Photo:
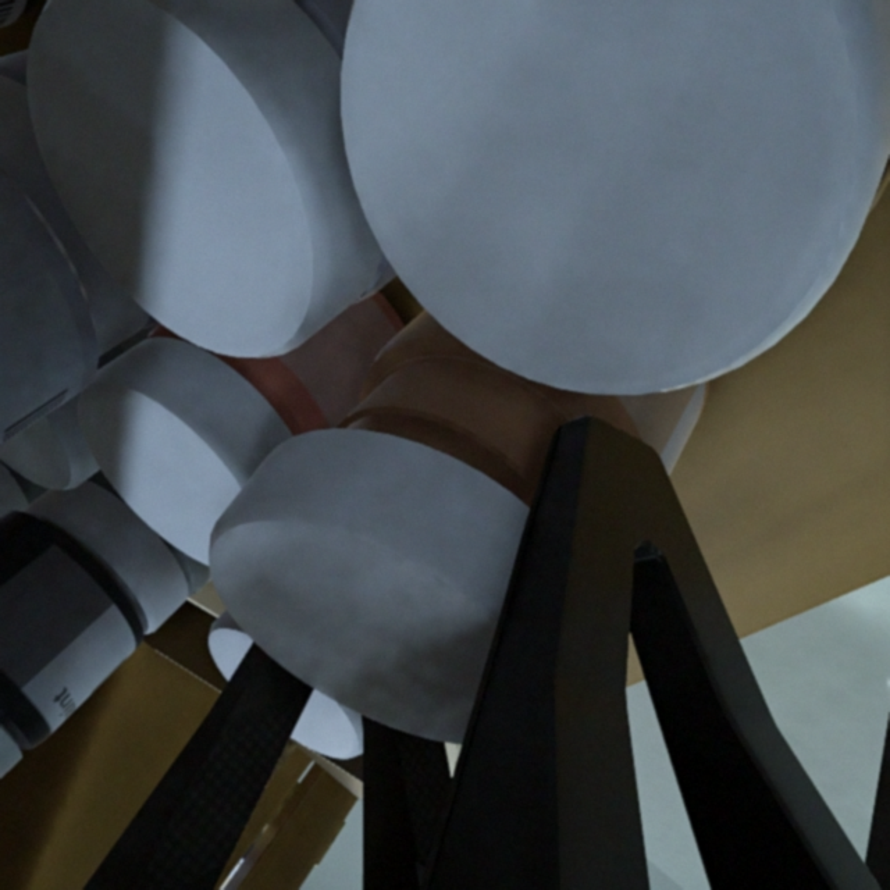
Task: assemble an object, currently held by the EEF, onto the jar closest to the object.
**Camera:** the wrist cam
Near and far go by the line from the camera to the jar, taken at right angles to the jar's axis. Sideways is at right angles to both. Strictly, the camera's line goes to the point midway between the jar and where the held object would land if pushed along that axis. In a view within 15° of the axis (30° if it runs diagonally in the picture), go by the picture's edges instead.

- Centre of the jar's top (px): [442, 527]
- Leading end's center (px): [415, 556]
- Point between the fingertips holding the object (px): [463, 490]
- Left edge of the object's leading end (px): [263, 465]
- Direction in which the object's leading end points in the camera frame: [0.38, -0.67, 0.64]
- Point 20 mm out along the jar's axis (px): [360, 633]
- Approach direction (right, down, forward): [0.51, -0.59, 0.63]
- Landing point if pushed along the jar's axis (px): [445, 518]
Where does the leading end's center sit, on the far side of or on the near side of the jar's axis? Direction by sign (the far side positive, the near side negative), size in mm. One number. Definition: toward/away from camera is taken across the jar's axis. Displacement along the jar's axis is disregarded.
-2.1
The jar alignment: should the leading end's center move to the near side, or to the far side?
Far side
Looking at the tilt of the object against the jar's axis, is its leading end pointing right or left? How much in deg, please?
9° left
